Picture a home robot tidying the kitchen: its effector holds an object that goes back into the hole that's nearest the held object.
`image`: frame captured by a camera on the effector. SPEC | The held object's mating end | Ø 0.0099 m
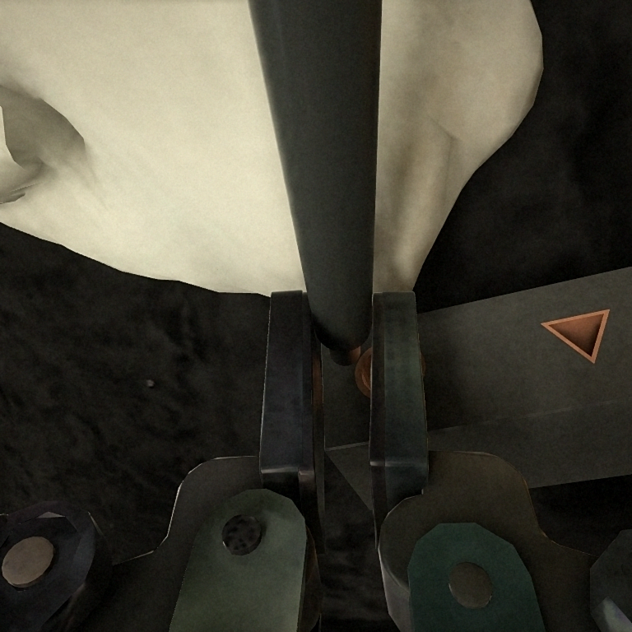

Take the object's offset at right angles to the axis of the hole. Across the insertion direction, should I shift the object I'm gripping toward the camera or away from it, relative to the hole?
I should shift it toward the camera.
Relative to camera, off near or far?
Far
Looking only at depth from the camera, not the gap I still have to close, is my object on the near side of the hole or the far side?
It's on the far side.
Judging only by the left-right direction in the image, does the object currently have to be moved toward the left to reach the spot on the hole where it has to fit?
No
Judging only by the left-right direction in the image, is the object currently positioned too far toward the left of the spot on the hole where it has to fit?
Yes
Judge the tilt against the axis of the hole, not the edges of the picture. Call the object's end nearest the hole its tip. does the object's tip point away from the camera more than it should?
yes
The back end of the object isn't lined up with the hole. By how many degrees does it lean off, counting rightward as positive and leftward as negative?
+9°
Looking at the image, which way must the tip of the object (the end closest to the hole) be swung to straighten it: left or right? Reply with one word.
right
